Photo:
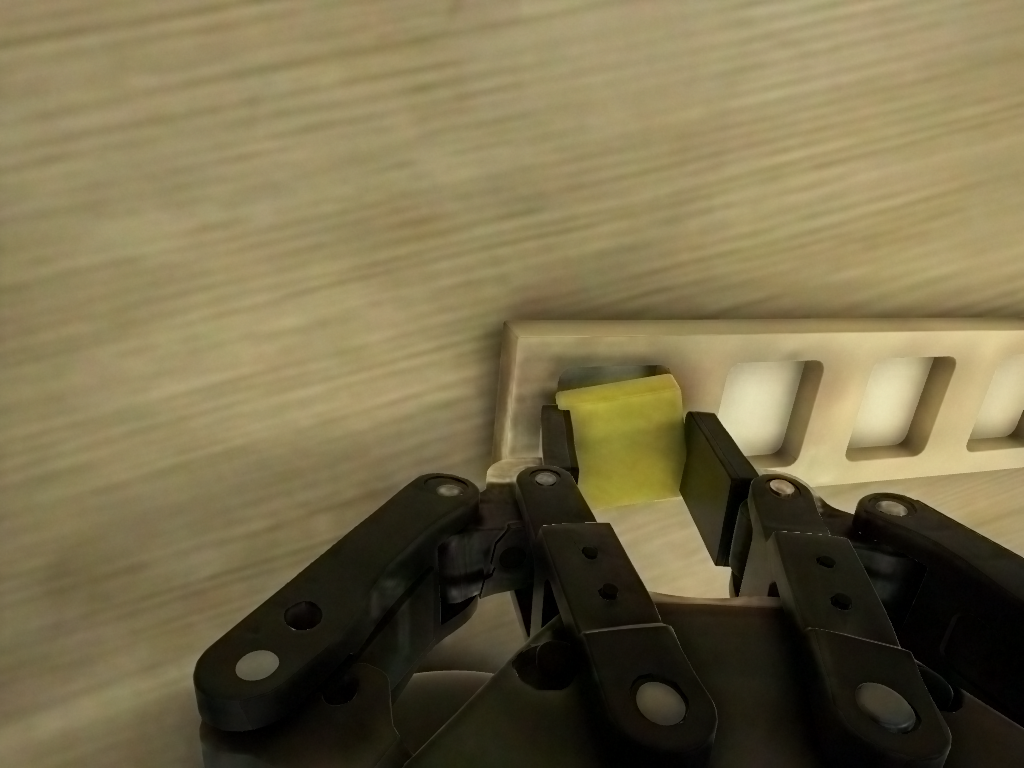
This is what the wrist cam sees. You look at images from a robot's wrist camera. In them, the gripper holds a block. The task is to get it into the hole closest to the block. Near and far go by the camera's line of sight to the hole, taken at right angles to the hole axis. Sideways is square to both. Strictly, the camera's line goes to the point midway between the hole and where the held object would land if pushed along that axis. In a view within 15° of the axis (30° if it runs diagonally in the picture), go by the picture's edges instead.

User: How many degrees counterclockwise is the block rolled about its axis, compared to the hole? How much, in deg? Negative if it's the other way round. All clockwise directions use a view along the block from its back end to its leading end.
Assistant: +16
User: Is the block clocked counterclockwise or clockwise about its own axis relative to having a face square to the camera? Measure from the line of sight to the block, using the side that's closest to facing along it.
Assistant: Clockwise
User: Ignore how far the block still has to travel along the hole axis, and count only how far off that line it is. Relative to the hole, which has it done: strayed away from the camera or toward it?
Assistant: toward
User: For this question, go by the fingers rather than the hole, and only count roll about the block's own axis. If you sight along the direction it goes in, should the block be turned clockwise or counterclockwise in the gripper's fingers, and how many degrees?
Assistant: Clockwise, 13 degrees
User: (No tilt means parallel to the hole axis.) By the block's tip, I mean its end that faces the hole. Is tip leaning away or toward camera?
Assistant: away
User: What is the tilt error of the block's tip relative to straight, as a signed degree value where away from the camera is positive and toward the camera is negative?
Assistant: +12°
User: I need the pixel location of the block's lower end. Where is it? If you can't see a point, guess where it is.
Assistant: x=619, y=434
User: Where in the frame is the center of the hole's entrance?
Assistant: x=608, y=426
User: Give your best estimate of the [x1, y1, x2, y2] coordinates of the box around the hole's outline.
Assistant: [544, 364, 674, 486]
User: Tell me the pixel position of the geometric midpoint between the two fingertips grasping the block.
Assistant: x=622, y=441
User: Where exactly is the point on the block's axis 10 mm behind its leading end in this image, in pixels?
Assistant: x=625, y=452
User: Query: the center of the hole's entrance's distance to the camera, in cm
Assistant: 18.7 cm
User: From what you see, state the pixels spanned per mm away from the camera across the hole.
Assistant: 2.9
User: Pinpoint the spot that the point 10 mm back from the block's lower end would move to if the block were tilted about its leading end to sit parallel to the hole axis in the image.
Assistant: x=636, y=452
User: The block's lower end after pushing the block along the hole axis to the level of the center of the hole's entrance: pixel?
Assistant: x=608, y=421
